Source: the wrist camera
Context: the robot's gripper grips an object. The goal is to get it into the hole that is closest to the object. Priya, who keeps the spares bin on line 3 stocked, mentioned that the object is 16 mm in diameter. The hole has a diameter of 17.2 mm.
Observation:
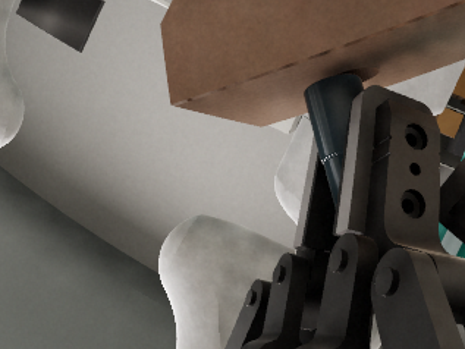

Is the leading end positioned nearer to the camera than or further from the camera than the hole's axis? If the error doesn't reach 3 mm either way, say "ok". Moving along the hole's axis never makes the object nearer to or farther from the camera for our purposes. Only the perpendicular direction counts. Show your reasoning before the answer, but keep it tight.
Leading end at (332,86), hole at (350,78)
Gap along the axis ≈ 3.1 mm
Pushed straight in, it lands at (329,76)
Its miss has a component of 7.9 px nearer to the camera
Scale that way ≈ 0.96 px/mm
Offset = 7.9 / 0.96 = 8.2 mm
Answer: Nearer

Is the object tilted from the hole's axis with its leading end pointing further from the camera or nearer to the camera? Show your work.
If it were straight, the object would be seen about 75° from end-on
It's seen about 69° from end-on
Its tail end leans 75 - 69 = 6° nearer to the camera, so its leading end points further from the camera
Answer: Further

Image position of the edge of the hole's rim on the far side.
(351,85)

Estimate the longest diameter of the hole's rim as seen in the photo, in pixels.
61

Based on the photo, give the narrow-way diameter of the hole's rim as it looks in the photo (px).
16

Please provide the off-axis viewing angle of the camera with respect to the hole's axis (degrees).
75
